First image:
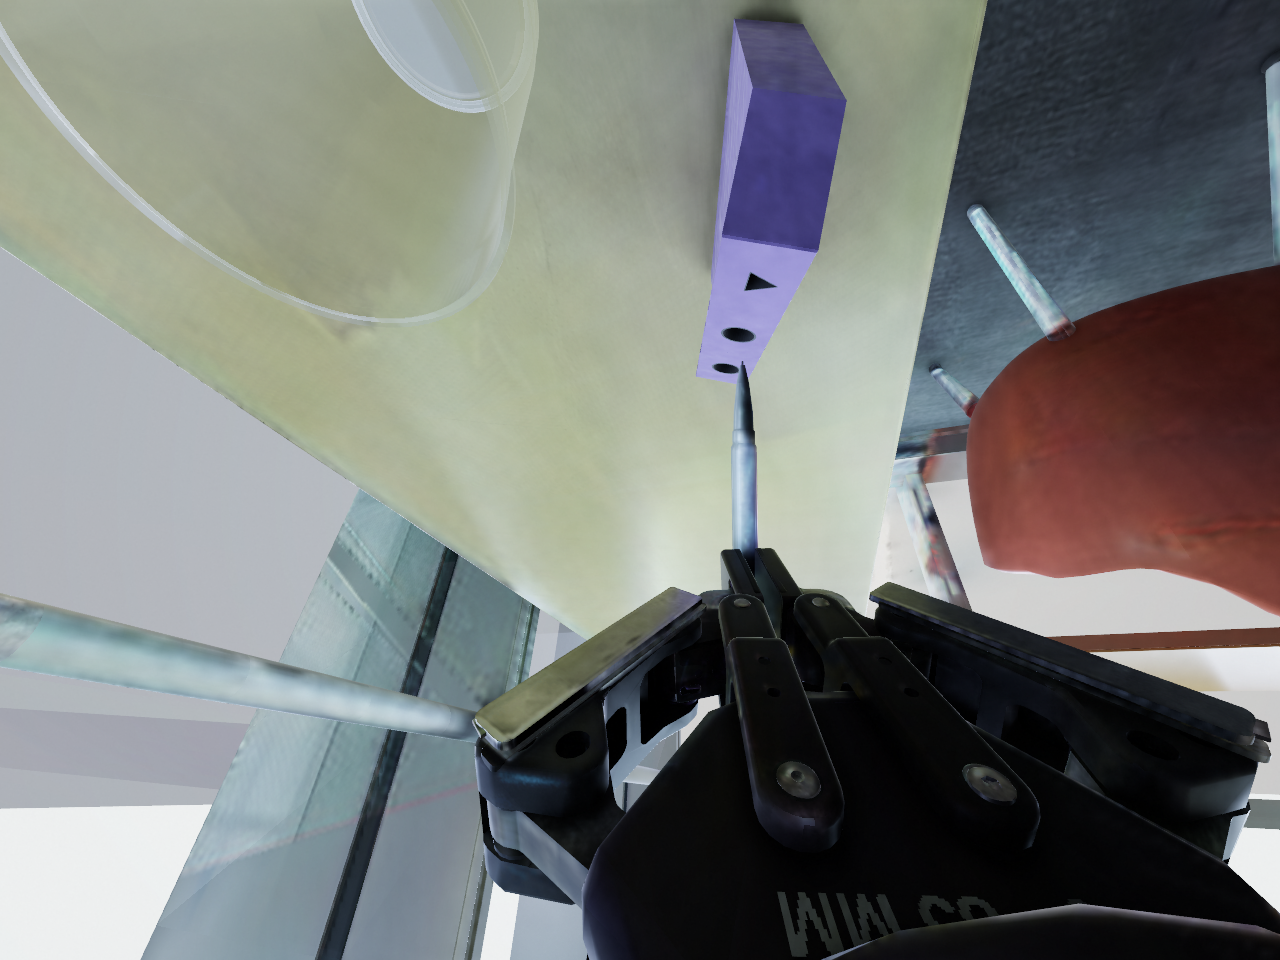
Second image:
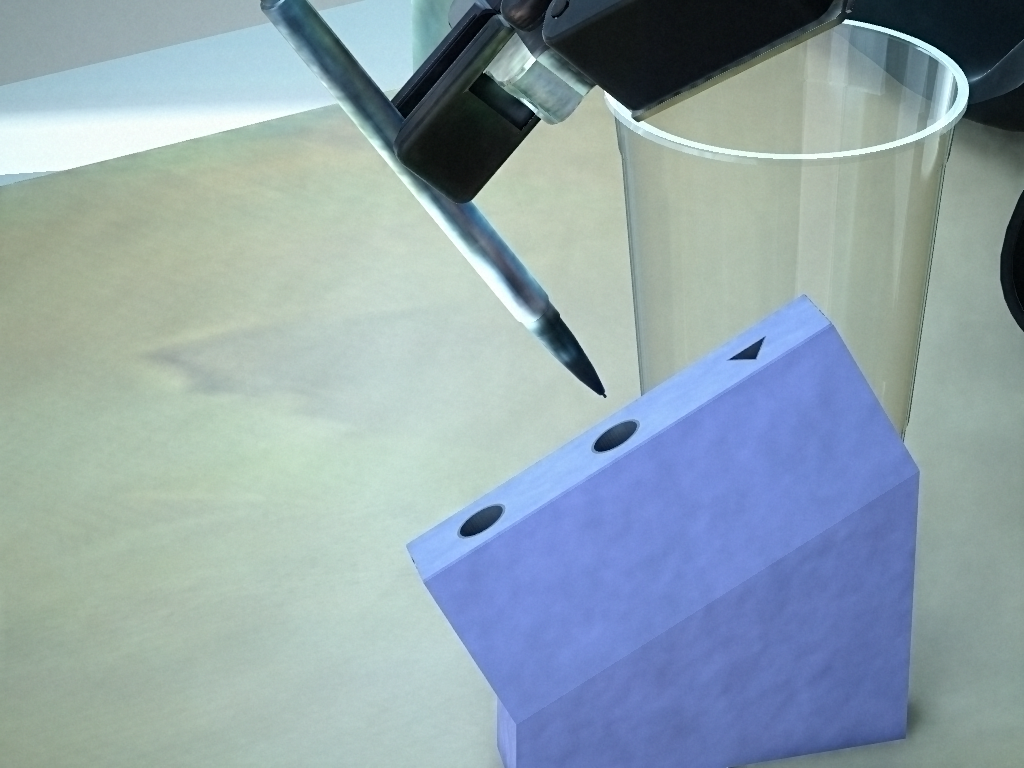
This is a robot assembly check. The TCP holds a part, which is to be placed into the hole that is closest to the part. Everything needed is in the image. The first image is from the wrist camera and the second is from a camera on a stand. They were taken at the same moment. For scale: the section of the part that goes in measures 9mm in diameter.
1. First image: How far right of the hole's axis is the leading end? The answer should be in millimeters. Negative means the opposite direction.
3.2
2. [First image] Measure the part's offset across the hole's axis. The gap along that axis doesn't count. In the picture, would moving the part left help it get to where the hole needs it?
Yes
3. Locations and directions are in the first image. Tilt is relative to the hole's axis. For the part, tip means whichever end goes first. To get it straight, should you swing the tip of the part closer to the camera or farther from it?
farther
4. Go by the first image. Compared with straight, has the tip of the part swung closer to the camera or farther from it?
closer
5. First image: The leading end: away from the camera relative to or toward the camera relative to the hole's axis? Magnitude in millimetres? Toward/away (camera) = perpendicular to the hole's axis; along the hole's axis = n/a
Toward, 2.5 mm
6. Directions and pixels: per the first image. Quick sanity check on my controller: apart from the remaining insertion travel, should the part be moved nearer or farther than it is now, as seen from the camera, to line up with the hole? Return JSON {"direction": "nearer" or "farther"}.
{"direction": "farther"}
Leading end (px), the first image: x=742, y=361
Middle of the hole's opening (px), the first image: x=738, y=335
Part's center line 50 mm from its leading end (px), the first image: x=744, y=501
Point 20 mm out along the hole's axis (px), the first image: x=727, y=387
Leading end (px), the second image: x=605, y=396
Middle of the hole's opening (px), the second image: x=615, y=436
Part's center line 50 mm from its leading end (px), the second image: x=483, y=247
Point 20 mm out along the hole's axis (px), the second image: x=571, y=365
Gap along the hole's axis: 10.5 mm
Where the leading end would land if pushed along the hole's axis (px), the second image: x=628, y=434
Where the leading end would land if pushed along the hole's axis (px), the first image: x=747, y=333
